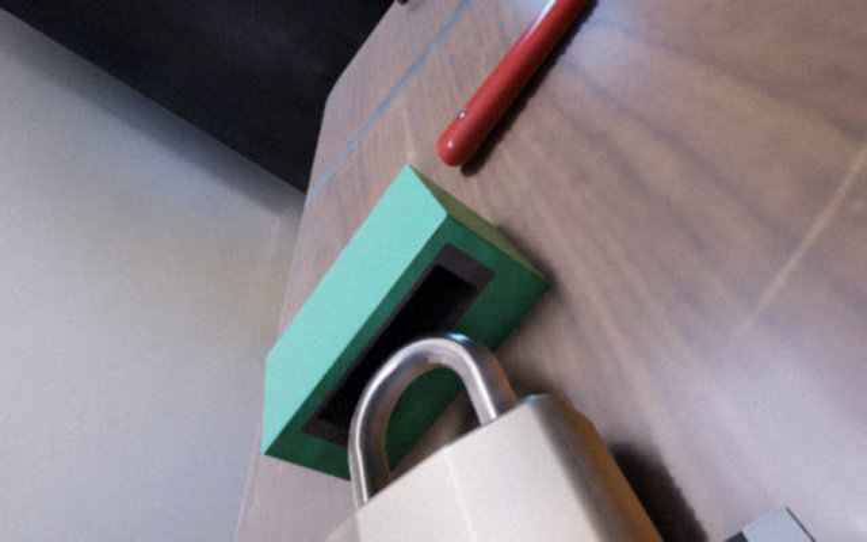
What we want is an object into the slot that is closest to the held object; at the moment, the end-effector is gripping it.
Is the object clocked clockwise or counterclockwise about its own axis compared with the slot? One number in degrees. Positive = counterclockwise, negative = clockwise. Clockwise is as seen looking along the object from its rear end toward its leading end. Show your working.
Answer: Across its leading end, its midline runs from (378, 370) to (427, 330)
Matched to the slot, that would run from (382, 372) to (423, 328)
So it's rolled about 9° clockwise
Answer: -9
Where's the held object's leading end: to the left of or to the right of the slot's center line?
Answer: right
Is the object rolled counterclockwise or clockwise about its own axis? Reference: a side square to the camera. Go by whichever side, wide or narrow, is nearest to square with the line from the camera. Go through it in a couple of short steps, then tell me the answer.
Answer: Across its leading end, its midline runs from (378, 370) to (427, 330)
Square to the camera, that would run from (369, 361) to (434, 340)
So it's rolled about 30° counterclockwise
Answer: counterclockwise
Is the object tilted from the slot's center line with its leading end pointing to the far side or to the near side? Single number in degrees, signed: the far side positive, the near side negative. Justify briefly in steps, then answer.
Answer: Leading end at (402, 350)
30 mm back along its center line: (441, 480)
If it were straight, that would be at (440, 459)
The difference has a component of 22.6 px to the far side
At about 4.06 px/mm, that's 22.6 / 4.06 = 5.6 mm
Its rear end leans asin(5.6 / 30) = 11° that way, so its leading end points to the near side
Answer: -11
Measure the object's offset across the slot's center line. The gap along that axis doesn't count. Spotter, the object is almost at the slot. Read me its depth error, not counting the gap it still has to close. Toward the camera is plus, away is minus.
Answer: +2.0 mm
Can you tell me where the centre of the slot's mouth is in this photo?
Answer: (395, 354)
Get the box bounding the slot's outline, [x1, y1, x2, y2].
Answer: [316, 263, 478, 433]
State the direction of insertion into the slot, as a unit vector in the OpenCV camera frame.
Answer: [-0.26, -0.45, 0.86]
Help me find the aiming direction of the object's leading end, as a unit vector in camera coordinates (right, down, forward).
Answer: [-0.26, -0.61, 0.75]
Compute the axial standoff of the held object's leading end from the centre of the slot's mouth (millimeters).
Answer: 2.2
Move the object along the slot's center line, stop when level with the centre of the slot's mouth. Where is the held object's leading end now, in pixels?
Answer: (400, 345)
